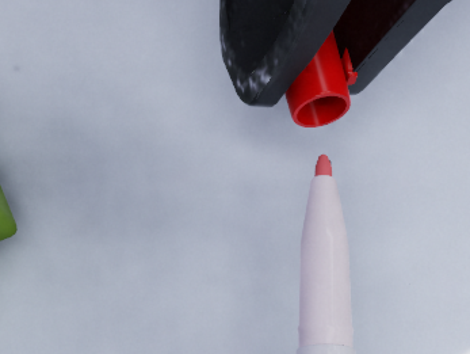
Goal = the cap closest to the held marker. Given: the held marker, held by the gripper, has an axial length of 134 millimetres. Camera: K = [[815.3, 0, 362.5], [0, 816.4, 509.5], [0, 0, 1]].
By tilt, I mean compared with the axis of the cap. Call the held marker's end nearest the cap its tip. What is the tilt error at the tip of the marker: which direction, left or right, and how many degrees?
Right, 14.4°
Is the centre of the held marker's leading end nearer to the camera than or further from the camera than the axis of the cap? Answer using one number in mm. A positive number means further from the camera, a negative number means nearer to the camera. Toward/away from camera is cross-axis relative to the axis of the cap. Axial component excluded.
-2.9
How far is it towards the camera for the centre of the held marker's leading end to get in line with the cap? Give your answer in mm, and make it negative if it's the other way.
-2.9
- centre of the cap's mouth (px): (321, 111)
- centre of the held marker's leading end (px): (323, 155)
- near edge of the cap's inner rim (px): (318, 98)
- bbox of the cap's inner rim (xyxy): [296, 96, 346, 125]
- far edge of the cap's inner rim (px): (324, 123)
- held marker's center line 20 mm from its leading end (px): (325, 274)
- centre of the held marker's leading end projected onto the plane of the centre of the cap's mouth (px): (310, 105)
